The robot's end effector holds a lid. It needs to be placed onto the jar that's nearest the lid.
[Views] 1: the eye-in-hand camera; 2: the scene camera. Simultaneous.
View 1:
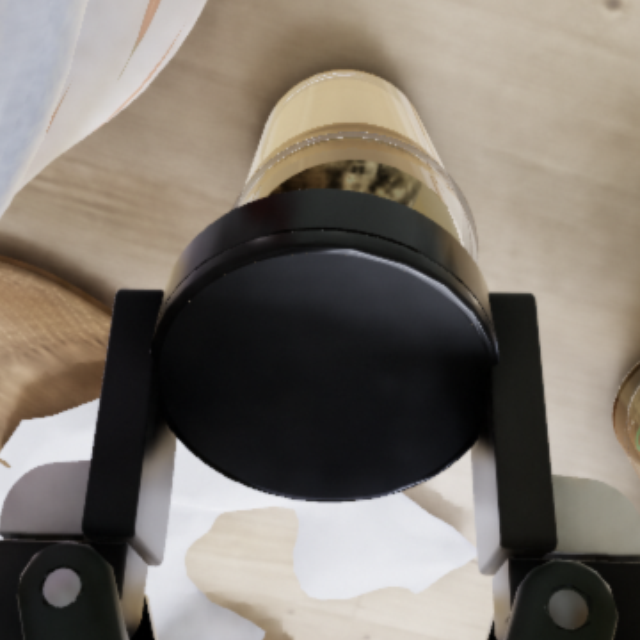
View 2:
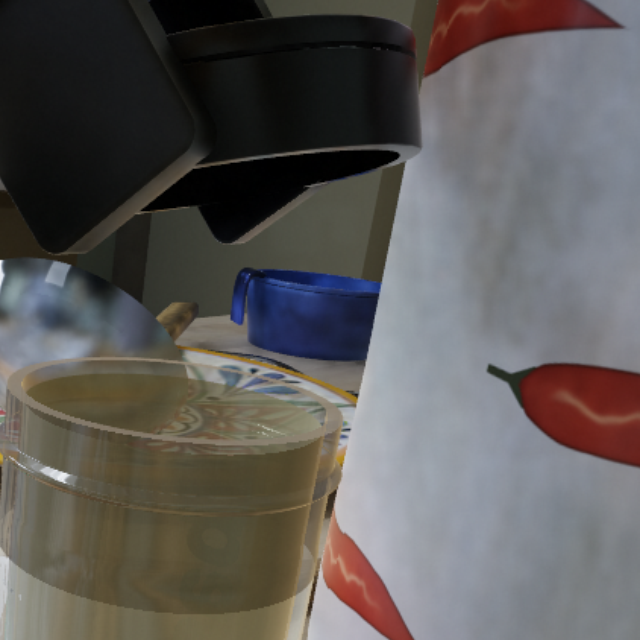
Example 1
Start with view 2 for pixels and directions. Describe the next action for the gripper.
Tilt the lid's tail end 13° right and 8° toward the camera, pivoting on its leading end. Move the lid 1.8 mm left and 3.9 mm toward the camera. Then guide it straight on.
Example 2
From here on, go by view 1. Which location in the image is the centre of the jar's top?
(350, 274)
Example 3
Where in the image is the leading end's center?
(325, 332)
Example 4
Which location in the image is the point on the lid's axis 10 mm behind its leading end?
(323, 376)
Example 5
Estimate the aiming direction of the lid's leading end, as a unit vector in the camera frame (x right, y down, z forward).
[0.07, -0.65, 0.76]
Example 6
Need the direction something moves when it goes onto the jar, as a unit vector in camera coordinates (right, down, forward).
[0.04, -0.42, 0.91]
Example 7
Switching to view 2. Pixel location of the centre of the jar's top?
(173, 394)
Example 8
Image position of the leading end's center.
(214, 187)
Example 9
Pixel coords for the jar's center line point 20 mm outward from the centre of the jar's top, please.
(193, 241)
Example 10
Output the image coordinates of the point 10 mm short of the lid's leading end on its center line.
(206, 103)
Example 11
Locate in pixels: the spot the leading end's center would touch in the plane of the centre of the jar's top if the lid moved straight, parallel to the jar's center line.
(187, 389)
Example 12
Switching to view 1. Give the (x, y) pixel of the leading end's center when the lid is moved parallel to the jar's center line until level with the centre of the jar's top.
(326, 273)
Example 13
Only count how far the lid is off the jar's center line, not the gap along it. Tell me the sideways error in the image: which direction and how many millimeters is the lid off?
Left, 4.3 mm
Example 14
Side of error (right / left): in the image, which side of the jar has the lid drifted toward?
Left
